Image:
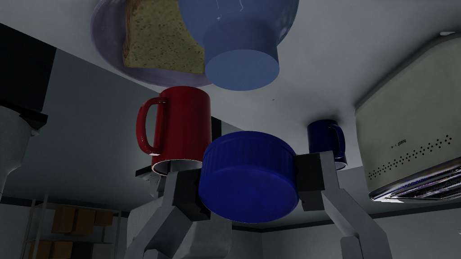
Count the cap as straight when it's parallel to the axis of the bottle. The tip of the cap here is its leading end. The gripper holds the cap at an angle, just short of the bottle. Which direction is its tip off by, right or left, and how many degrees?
Right, 5.4 degrees
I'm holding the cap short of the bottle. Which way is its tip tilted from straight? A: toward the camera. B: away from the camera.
B
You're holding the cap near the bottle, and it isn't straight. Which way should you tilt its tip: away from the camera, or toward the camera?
toward
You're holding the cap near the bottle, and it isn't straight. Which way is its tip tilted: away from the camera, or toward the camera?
away
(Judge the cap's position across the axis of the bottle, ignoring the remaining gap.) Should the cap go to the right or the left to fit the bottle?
It should go to the left.
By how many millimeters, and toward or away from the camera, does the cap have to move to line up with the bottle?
5.7 mm toward the camera.
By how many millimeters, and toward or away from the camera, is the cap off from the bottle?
5.7 mm away from the camera.
